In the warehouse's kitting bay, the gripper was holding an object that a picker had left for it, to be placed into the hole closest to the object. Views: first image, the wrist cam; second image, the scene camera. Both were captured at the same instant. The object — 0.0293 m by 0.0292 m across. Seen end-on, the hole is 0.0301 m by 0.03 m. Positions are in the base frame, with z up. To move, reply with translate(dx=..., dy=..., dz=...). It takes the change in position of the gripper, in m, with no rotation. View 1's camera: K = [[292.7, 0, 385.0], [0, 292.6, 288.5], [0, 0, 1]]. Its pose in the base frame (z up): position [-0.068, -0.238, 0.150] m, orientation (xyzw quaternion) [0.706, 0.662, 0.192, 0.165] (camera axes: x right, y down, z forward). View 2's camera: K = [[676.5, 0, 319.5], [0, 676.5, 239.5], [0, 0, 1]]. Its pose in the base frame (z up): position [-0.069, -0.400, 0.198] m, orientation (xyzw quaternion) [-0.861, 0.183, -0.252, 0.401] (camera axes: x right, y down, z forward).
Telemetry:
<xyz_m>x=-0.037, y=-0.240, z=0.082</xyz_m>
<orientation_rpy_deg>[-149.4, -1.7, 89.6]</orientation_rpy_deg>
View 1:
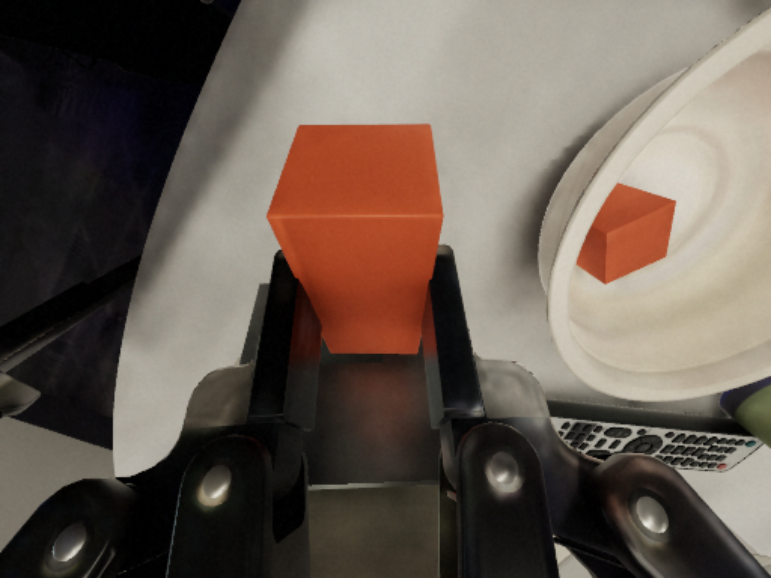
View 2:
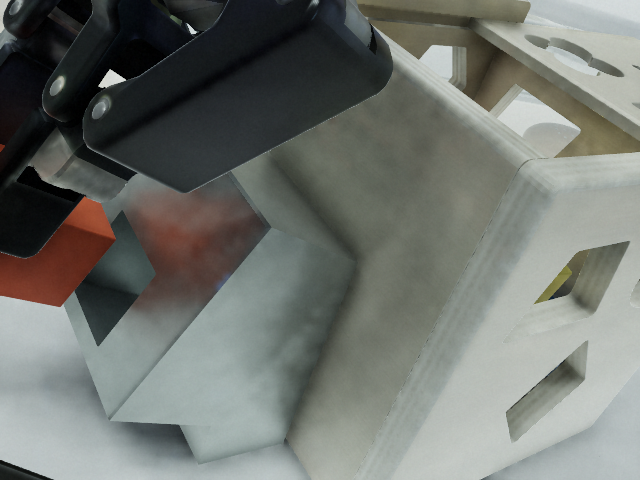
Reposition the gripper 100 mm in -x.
translate(dx=-0.100, dy=0.000, dz=0.000)
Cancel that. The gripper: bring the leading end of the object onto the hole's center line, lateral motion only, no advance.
translate(dx=0.000, dy=-0.013, dz=-0.001)
